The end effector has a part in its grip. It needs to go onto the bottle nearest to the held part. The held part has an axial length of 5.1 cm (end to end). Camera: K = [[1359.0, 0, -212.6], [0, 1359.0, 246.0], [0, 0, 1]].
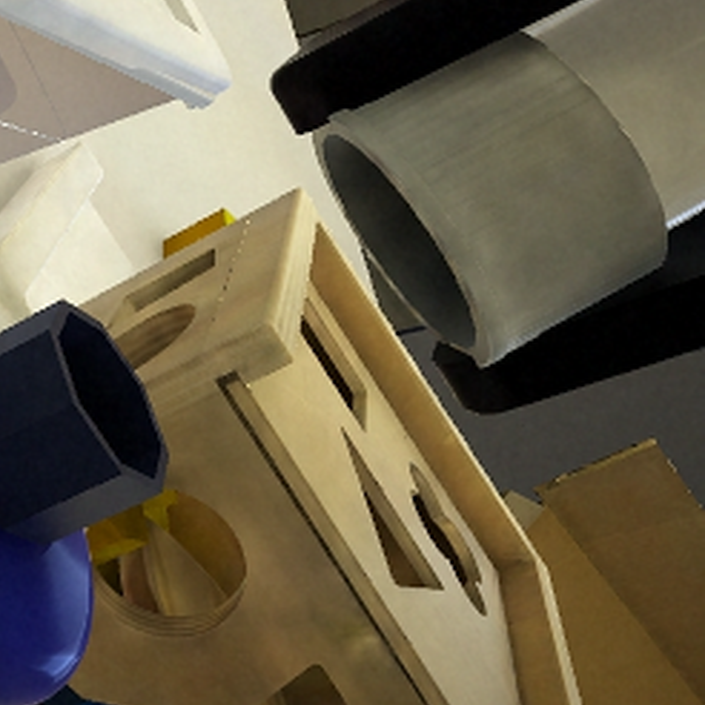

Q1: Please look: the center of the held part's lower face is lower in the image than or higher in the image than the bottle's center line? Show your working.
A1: Leading end at x=395, y=240, bottle at x=111, y=393
Gap along the axis ≈ 31.1 mm
Pushed straight on, it lands at x=112, y=383
Its miss has a component of 8.7 px toward the top of the picture
Scale that way ≈ 9.78 px/mm
Offset = 8.7 / 9.78 = 0.9 mm
=> higher
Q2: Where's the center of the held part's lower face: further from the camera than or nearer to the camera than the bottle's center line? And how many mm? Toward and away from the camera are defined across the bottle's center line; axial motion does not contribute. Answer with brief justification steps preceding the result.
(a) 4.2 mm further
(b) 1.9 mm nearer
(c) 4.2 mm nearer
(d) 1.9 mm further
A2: Leading end at x=395, y=240, bottle at x=111, y=393
Gap along the axis ≈ 31.1 mm
Pushed straight on, it lands at x=112, y=383
Its miss has a component of 6.0 px further from the camera
Scale that way ≈ 3.15 px/mm
Offset = 6.0 / 3.15 = 1.9 mm
=> d
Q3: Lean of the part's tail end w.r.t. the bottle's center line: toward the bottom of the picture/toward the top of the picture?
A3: up
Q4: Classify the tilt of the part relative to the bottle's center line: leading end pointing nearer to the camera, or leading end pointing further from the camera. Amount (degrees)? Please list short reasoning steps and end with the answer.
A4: If it were straight, the part would be seen about 83° from end-on
It's seen about 103° from end-on
Its tail end leans 103 - 83 = 20° further from the camera, so its leading end points nearer to the camera
=> nearer, 20°
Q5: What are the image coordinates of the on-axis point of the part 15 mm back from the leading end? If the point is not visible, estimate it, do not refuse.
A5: x=542, y=157
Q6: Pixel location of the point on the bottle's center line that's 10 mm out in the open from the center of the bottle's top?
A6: x=196, y=350
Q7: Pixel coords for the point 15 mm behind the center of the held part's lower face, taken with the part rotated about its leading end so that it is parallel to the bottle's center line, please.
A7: x=555, y=160
